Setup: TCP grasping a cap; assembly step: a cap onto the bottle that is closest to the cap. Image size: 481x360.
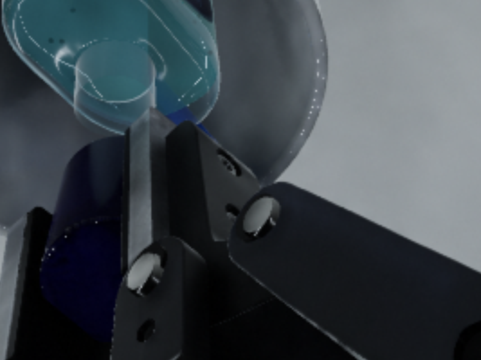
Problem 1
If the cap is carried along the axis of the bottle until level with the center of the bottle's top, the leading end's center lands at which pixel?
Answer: (126, 104)
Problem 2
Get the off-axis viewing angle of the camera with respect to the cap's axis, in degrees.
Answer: 32°
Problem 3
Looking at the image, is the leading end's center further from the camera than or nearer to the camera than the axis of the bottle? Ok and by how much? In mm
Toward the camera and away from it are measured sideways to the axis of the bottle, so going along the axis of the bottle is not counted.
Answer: Further, 8.4 mm
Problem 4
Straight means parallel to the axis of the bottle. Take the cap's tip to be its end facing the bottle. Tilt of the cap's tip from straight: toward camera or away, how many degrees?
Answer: Away, 14°
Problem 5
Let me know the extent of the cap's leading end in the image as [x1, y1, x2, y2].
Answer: [60, 134, 186, 243]
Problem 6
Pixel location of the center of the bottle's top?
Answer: (117, 71)
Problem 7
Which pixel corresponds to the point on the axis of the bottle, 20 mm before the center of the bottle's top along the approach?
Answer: (114, 145)
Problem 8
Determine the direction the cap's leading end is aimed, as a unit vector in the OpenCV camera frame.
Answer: [0.02, -0.34, 0.94]
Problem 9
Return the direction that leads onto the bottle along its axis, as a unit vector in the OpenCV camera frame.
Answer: [-0.02, -0.57, 0.82]
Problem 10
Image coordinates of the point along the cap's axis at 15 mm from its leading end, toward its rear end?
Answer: (118, 240)
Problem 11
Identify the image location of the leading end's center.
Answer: (123, 190)
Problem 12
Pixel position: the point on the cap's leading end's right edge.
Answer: (186, 193)
